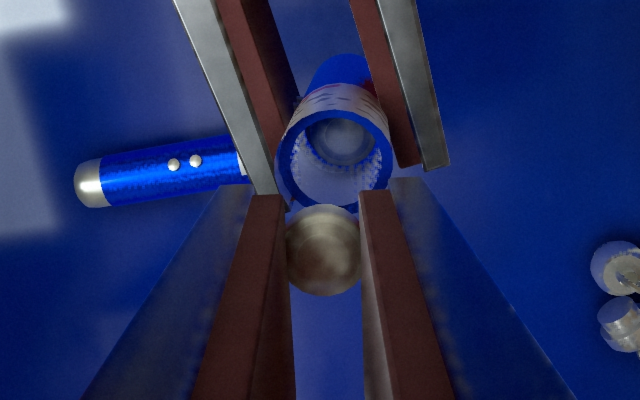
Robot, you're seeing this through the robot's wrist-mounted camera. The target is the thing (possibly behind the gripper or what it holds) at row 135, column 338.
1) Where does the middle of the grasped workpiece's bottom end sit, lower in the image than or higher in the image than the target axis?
lower

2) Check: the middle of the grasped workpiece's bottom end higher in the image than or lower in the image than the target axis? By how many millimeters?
lower, 6.0 mm

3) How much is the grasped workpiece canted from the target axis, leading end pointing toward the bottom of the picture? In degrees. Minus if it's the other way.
-0.4

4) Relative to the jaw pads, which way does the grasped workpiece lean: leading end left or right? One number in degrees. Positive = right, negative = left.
0.7

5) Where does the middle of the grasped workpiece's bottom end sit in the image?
(323, 244)

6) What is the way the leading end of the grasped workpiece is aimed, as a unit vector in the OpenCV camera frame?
[0.01, -0.31, 0.95]

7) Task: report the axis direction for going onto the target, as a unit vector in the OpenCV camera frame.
[0.08, -0.30, 0.95]

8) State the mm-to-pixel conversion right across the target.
7.6

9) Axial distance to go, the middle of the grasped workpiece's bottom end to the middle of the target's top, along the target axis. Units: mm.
Unclear when looking along the axis: roughly 17 to 28 mm. A side view would help.

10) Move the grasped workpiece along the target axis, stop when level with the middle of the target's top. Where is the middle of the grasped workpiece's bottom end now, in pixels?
(337, 179)
